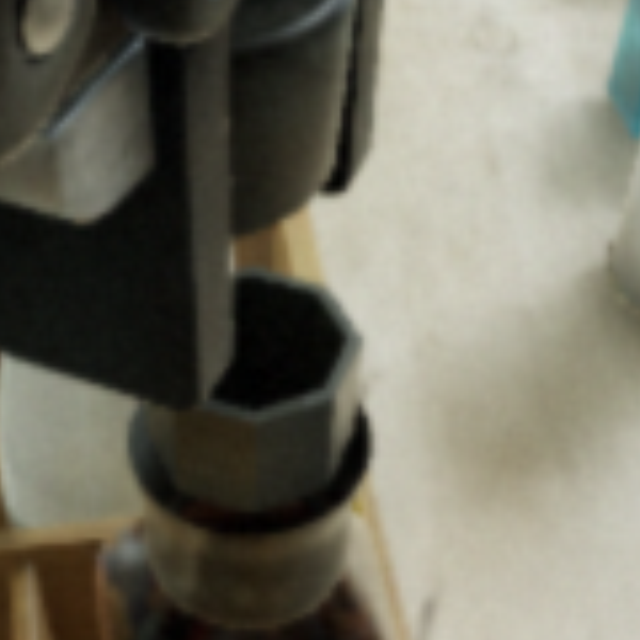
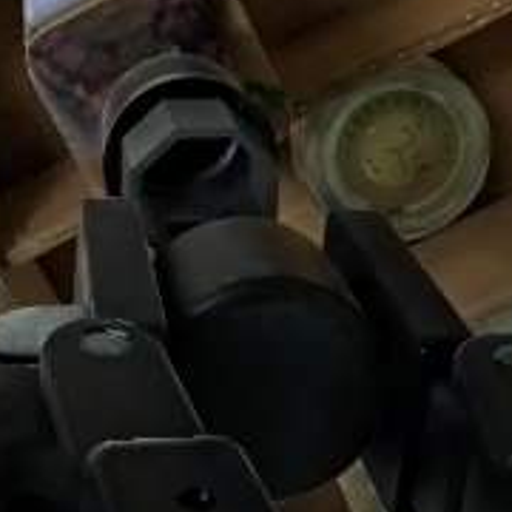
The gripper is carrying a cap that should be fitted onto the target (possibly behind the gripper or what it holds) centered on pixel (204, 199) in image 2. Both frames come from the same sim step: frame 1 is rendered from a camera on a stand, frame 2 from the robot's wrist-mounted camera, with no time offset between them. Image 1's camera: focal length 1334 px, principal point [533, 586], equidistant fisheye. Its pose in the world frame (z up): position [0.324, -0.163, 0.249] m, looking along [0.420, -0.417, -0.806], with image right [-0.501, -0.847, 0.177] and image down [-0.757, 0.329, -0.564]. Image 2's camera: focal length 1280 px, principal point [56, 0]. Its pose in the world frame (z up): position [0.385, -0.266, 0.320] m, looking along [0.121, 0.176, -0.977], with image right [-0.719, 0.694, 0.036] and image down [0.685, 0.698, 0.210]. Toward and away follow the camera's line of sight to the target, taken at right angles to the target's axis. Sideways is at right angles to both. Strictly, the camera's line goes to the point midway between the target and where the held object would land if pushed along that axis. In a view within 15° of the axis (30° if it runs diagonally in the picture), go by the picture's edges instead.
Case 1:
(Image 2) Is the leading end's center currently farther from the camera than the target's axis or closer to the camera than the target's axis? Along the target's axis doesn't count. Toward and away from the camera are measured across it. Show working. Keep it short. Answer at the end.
Image 2: leading end at [238, 318], target at [204, 199]
Image 1: leading end at [185, 148], target at [252, 340]
Let g be the gap along the axis, d the offset away from image 2's camera, and s the offset to the right in image 2
s ≈ -1.6 mm
In image 2 it looks 14.9 mm out along the axis: 0.38 g + 0.92 d + 0.01 s = 14.9
In image 1 it looks 17.1 mm out along the axis: 0.71 g - 0.02 d - 0.71 s = 17.1
Solving: g = 22.7 mm, d = 6.8 mm
So: farther
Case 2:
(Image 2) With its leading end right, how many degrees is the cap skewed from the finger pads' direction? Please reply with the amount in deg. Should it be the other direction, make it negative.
0
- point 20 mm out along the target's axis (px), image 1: [258, 184]
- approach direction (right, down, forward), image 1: [-0.18, 0.56, 0.81]
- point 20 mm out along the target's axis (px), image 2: [228, 257]
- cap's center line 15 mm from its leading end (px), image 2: [263, 381]
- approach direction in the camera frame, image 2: [-0.04, -0.21, 0.98]
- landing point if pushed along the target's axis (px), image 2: [210, 245]
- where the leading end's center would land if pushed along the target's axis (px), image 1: [186, 328]
